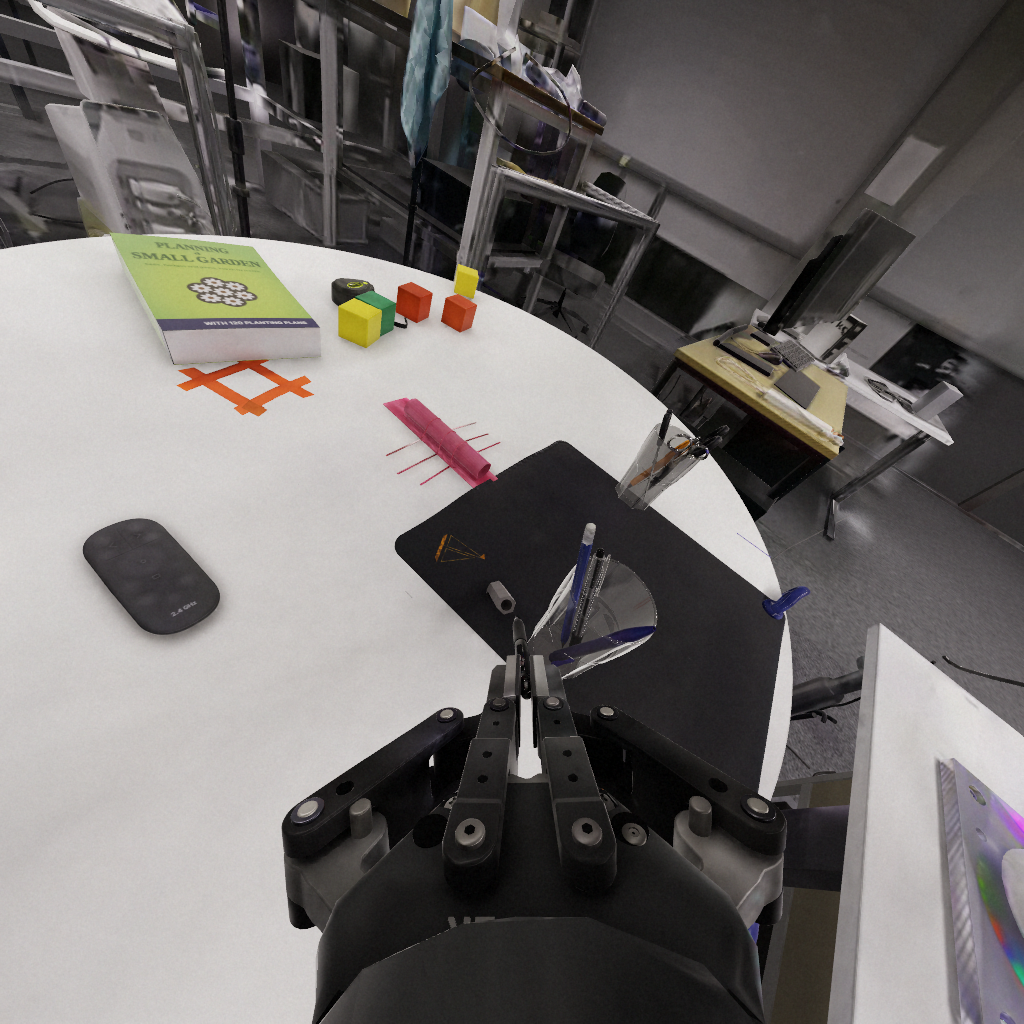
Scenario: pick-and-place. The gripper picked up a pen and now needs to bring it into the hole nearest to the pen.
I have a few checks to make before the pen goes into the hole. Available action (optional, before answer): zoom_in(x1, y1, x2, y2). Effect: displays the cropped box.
zoom_in(460, 550, 560, 650)
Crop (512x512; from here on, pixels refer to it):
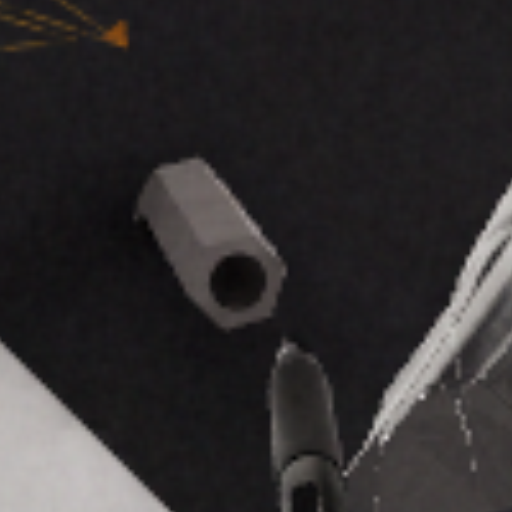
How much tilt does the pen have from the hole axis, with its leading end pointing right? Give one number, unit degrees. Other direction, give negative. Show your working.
Leading end at [292, 337]
50 mm back along its center line: [305, 439]
If it were straight, that would be at [374, 458]
The difference has a component of 67.9 px left
At about 7.3 px/mm, that's 67.9 / 7.3 = 9.3 mm
Its tail end leans asin(9.3 / 50) = 11° that way, so its leading end points right
Final answer: 11
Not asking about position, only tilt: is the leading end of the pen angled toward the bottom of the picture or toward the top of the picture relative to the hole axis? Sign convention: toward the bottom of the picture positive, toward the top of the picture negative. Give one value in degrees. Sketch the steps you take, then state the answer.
Leading end at [292, 337]
50 mm back along its center line: [305, 439]
If it were straight, that would be at [374, 458]
The difference has a component of 21.5 px toward the top of the picture
At about 7.35 px/mm, that's 21.5 / 7.35 = 2.9 mm
Its tail end leans asin(2.9 / 50) = 3° that way, so its leading end points toward the bottom of the picture
Final answer: 3
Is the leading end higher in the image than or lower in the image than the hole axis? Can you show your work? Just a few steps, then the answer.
Leading end at [292, 337], hole at [238, 281]
Gap along the axis ≈ 36.9 mm
Pushed straight in, it lands at [247, 270]
Its miss has a component of 11.3 px toward the top of the picture
Scale that way ≈ 5.53 px/mm
Offset = 11.3 / 5.53 = 2.0 mm
Final answer: higher
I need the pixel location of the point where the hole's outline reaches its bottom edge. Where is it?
[238, 310]
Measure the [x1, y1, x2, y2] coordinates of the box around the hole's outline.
[209, 253, 266, 310]
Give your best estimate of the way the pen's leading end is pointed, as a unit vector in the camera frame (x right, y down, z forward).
[-0.02, 0.01, 1.00]
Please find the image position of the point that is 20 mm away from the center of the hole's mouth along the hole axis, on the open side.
[260, 317]
